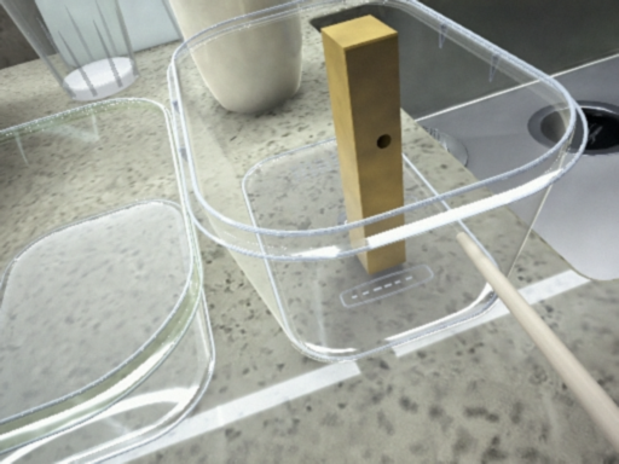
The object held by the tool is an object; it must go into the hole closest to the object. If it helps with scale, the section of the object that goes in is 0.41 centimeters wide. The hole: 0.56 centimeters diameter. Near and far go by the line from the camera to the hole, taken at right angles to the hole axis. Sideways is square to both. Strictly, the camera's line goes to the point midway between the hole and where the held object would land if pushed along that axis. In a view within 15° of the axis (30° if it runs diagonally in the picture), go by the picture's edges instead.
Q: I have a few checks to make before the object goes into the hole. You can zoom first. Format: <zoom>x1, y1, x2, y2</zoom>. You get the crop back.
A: <zoom>300, 80, 540, 320</zoom>
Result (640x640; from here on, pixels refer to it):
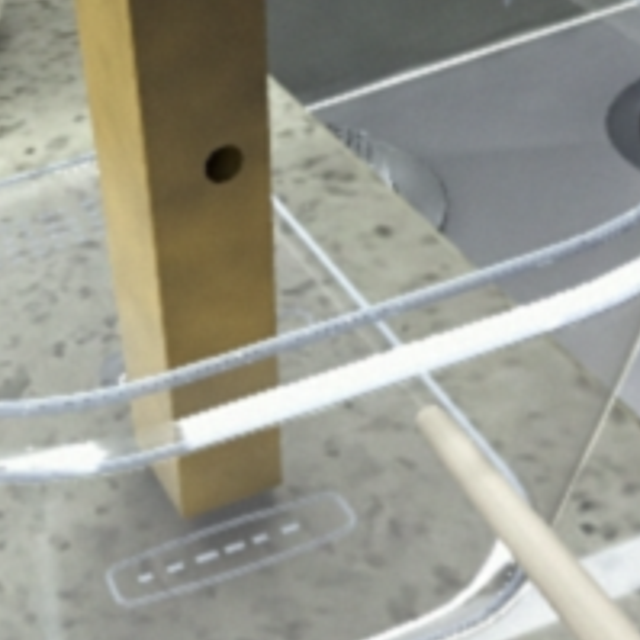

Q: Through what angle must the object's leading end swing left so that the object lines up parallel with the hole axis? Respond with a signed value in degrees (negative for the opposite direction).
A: +3
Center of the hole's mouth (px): (223, 164)
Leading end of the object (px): (425, 412)
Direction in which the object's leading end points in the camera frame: [-0.30, -0.64, 0.71]
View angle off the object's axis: 55 deg
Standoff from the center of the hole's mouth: 54.5 mm
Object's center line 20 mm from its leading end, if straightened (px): (543, 542)
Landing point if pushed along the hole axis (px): (205, 170)
